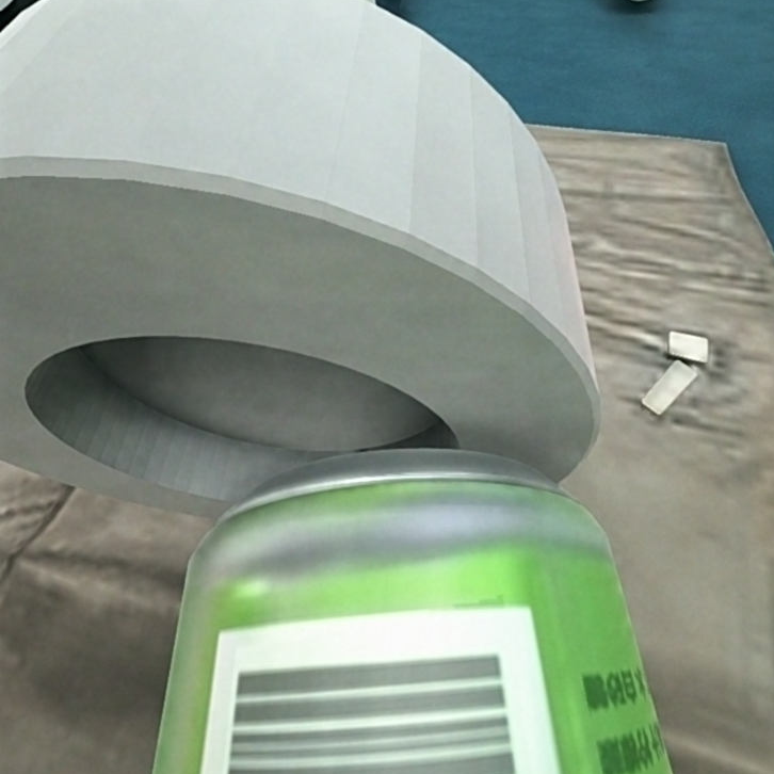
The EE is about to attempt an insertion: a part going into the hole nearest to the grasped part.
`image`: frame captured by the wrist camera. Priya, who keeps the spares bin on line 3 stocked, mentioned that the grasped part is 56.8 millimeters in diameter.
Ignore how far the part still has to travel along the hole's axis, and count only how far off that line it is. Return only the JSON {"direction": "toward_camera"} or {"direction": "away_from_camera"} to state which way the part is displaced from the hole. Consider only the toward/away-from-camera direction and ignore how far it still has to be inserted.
{"direction": "away_from_camera"}
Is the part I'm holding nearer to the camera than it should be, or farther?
It's farther than it should be.
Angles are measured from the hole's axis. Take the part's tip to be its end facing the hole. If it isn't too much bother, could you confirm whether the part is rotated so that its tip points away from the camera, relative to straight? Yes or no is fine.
Yes
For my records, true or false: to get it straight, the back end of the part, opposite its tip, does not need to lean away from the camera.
False
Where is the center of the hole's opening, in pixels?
[263, 454]
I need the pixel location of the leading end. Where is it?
[398, 506]
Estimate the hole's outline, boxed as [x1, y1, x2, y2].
[25, 337, 460, 509]
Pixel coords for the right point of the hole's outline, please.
[454, 474]
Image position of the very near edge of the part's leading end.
[433, 443]
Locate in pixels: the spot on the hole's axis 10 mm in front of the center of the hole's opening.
[248, 522]
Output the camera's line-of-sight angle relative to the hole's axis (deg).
70
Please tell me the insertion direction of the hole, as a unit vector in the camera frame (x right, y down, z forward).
[0.04, -0.86, 0.50]
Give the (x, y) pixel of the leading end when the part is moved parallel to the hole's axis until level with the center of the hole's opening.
[400, 476]
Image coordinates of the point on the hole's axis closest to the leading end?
[256, 486]
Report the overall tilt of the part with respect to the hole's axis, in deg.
6
